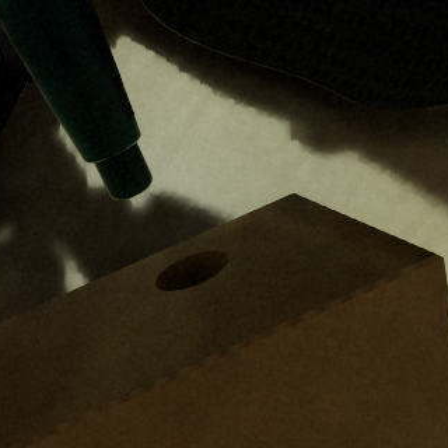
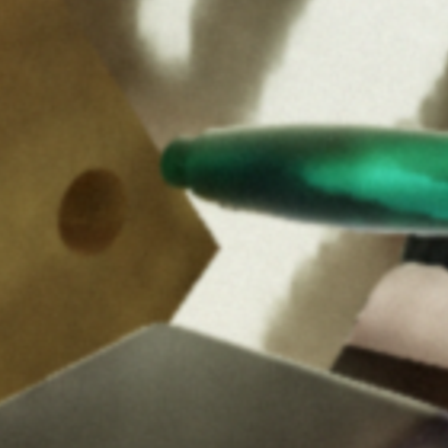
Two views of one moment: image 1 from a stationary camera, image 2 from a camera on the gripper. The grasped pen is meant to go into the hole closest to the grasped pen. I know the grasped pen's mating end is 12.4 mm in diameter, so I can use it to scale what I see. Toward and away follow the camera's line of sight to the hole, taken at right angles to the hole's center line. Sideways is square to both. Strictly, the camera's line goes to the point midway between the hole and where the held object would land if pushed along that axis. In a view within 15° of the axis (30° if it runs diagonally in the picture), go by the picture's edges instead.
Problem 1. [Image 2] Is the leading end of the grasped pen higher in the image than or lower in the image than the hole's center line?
Higher
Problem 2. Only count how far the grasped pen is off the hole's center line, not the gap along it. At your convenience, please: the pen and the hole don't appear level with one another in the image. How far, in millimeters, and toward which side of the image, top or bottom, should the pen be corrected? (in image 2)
Toward the bottom, 8.6 mm
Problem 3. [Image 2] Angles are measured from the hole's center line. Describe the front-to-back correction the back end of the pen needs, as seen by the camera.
Leaning away from the camera
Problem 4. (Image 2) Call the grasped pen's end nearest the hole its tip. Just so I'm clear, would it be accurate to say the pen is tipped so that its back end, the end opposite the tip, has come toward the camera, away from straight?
Yes
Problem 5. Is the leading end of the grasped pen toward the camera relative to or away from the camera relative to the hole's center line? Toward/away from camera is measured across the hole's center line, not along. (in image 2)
Away
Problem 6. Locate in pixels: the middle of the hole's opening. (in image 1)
(191, 269)
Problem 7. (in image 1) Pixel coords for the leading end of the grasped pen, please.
(134, 192)
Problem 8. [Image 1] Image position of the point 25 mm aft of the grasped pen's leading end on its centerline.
(60, 40)
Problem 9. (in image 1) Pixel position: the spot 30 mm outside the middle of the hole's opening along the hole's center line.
(118, 90)
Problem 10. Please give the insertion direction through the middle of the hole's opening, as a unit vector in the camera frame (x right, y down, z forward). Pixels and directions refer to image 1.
[0.35, 0.83, 0.43]
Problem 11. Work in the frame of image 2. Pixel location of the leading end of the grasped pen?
(176, 162)
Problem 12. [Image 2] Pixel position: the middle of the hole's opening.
(93, 211)
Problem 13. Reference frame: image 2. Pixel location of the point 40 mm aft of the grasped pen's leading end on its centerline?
(376, 177)
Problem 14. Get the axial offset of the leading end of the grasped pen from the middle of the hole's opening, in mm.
14.2 mm
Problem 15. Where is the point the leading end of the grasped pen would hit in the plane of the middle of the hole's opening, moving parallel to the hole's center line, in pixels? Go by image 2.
(116, 157)
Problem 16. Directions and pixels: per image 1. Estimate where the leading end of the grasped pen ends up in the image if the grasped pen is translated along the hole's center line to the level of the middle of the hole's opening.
(164, 263)
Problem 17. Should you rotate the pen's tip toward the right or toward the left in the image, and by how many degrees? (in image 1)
Toward the left, 3°
